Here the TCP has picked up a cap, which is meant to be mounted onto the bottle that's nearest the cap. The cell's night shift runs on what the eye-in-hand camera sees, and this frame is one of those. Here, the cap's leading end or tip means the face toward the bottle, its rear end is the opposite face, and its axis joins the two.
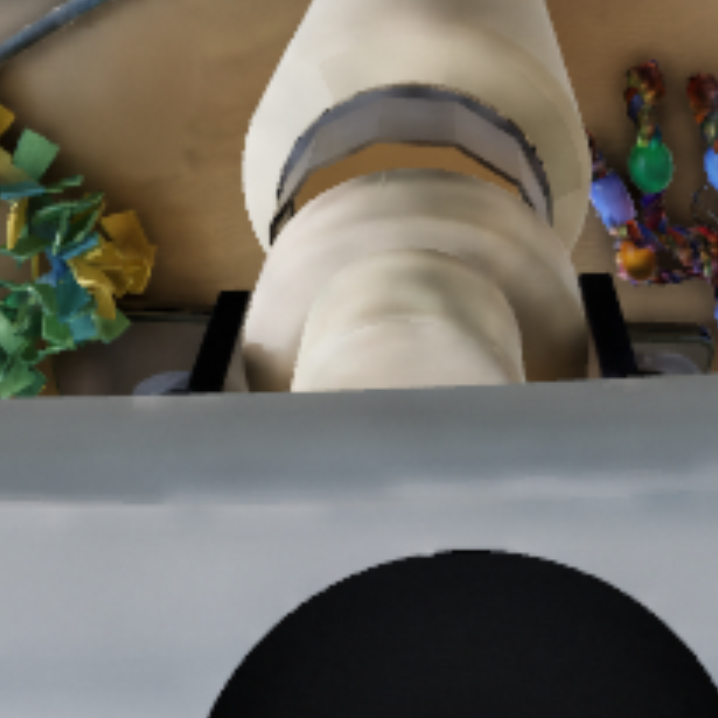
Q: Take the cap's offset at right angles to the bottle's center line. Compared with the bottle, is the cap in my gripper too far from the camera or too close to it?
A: It's too far from the camera.

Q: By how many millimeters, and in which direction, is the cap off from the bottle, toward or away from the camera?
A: 7.0 mm away from the camera

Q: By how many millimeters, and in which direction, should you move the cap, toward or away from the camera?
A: 7.0 mm toward the camera

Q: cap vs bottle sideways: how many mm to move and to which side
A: 2.9 mm, left
